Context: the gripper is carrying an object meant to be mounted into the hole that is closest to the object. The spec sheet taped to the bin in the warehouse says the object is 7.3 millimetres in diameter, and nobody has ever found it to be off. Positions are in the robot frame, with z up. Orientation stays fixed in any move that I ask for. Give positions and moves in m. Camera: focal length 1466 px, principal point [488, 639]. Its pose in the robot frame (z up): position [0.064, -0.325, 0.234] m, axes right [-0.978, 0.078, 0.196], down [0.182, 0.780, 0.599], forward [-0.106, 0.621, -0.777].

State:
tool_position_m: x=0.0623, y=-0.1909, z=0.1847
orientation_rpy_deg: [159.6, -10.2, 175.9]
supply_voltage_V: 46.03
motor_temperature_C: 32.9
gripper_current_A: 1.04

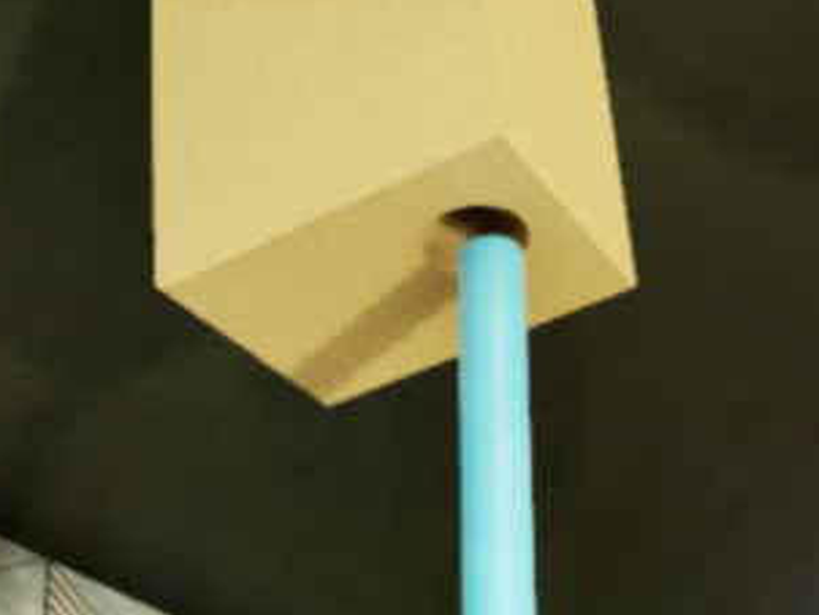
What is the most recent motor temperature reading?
32.9 C
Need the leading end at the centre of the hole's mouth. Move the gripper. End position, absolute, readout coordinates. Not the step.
x=0.0639, y=-0.1915, z=0.1832
